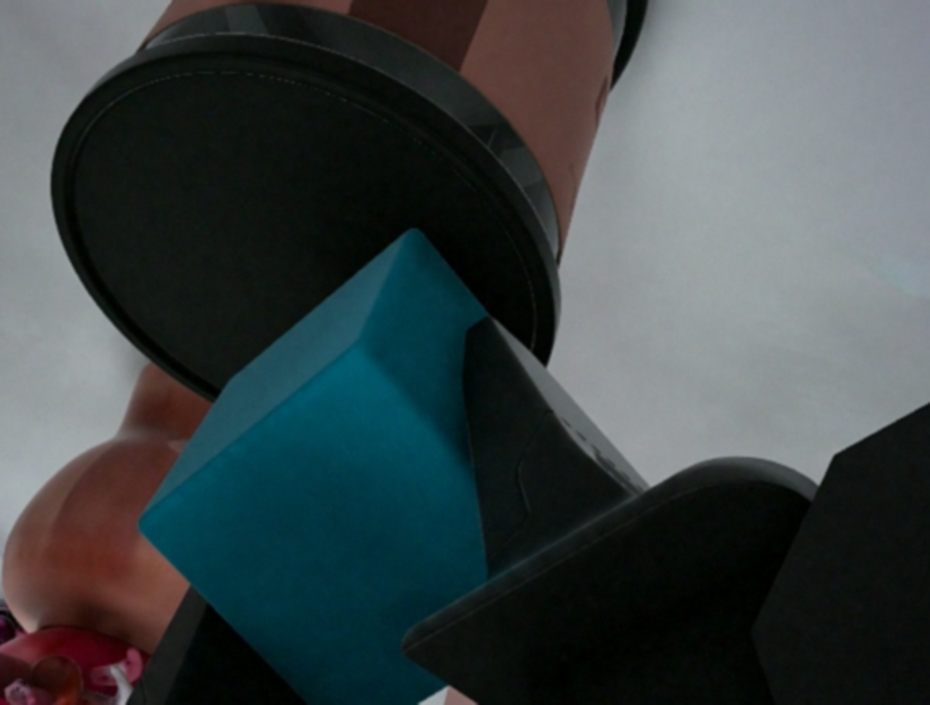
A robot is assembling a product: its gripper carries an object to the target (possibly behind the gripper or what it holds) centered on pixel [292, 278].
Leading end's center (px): (405,406)
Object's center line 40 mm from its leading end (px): (358,562)
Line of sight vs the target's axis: 49.5°
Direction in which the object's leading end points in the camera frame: [0.18, -0.42, 0.89]
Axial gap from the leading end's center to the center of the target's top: 18 mm
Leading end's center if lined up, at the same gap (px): (254,358)
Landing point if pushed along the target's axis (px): (433,323)
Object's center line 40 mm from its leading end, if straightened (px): (325,639)

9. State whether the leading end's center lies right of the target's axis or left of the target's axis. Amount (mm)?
Right, 24 mm

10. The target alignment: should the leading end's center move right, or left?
Left

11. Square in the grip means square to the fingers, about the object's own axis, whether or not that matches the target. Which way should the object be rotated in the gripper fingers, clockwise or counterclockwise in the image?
Counterclockwise

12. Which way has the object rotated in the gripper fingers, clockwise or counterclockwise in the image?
Clockwise

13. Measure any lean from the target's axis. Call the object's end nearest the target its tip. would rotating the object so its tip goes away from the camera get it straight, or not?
no

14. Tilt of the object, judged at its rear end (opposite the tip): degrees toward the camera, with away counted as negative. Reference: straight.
24.3°

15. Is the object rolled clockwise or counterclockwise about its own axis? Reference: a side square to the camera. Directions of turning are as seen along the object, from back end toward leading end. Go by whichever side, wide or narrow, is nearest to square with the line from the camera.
Clockwise
